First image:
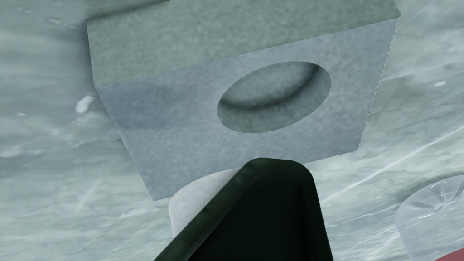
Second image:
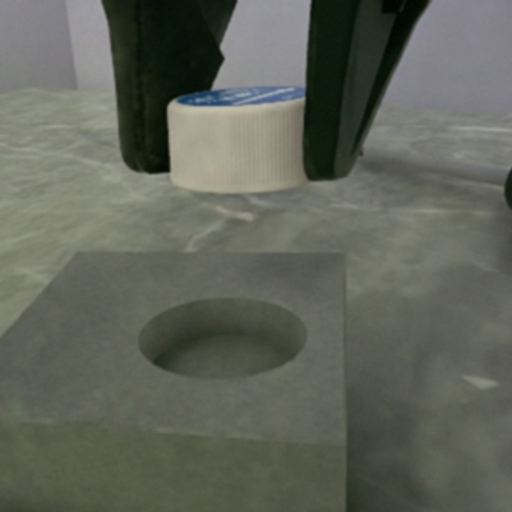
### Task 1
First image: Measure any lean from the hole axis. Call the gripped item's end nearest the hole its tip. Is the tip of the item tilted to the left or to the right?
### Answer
The tip is tilted to the right.
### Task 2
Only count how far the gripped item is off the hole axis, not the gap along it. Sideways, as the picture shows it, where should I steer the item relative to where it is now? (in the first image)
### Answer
Further right
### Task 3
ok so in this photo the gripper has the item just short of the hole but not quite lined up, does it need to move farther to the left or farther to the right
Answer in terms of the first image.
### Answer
farther to the right
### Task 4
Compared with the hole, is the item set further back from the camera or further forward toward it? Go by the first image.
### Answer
Further forward
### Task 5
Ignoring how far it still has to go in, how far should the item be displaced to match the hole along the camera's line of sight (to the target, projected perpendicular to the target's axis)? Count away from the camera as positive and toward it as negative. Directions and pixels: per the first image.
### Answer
+5.9 mm
